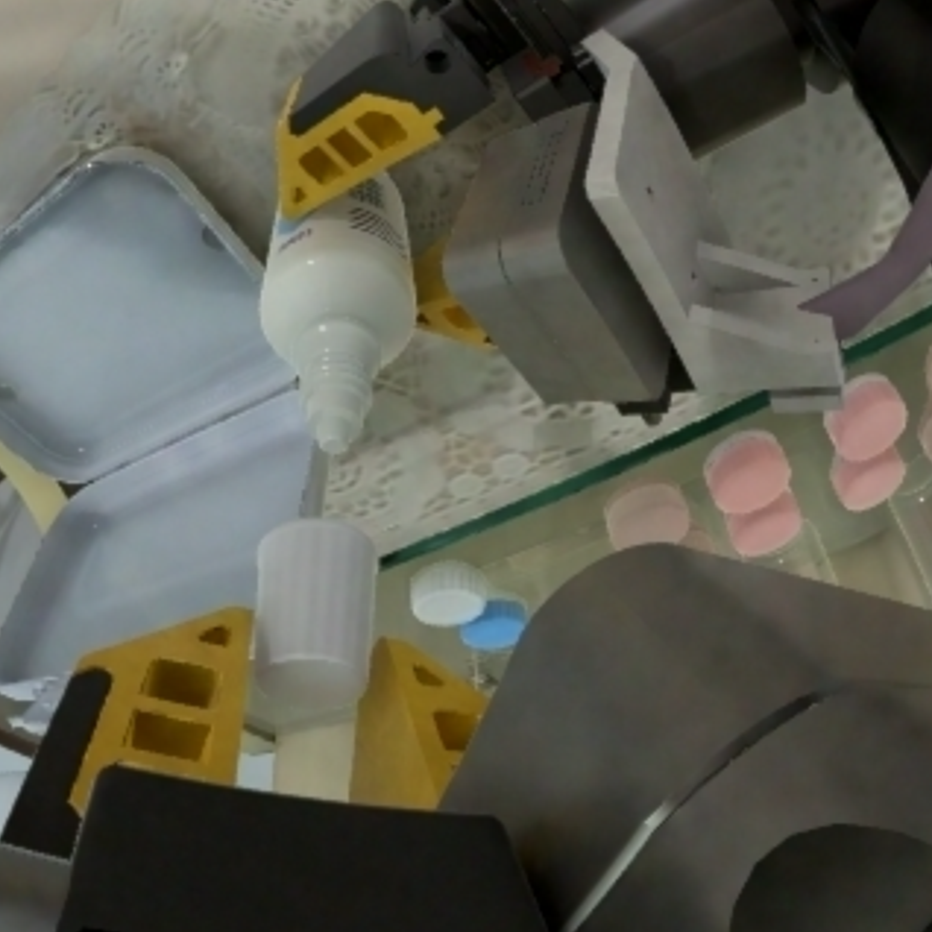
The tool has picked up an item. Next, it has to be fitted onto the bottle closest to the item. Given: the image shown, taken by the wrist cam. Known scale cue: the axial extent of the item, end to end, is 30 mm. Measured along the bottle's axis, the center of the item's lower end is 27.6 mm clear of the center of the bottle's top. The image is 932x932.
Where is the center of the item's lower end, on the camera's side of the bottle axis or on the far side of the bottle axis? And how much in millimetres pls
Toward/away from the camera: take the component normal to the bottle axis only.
Far side, 4 mm
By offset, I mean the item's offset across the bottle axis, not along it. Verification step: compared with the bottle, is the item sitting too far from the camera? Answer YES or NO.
YES
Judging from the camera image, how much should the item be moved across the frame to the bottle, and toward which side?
2 mm toward the right
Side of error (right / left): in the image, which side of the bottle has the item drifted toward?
Left
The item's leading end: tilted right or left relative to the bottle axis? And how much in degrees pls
0 deg
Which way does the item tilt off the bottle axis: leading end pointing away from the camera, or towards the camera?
Away
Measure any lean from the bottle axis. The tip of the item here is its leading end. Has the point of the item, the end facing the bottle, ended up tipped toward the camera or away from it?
Away from it
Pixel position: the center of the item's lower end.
(318, 557)
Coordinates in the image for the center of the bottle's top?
(333, 447)
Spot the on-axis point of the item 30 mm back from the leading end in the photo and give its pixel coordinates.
(310, 687)
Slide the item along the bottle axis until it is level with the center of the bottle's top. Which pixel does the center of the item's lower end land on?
(324, 457)
